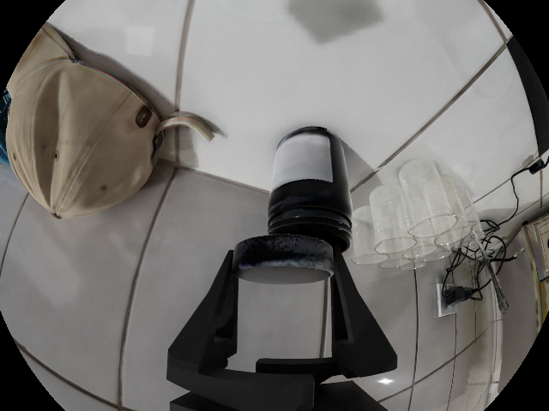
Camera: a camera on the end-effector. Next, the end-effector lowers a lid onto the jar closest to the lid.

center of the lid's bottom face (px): (283, 253)
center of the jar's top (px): (309, 247)
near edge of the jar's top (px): (312, 230)
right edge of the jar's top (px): (349, 248)
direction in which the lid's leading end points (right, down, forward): [0.03, -0.85, 0.52]
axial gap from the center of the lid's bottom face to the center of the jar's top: 6.6 mm
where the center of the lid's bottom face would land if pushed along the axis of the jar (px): (284, 243)

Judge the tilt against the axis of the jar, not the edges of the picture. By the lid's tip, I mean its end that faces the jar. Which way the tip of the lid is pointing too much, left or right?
It points too much to the left.

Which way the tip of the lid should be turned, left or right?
It should be turned to the right.

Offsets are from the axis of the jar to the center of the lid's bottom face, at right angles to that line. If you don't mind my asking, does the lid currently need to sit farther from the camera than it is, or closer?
farther

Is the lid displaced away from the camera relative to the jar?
No

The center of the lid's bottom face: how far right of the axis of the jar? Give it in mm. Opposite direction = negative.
-17.2

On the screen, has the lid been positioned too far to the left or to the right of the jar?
It has been positioned too far to the left.
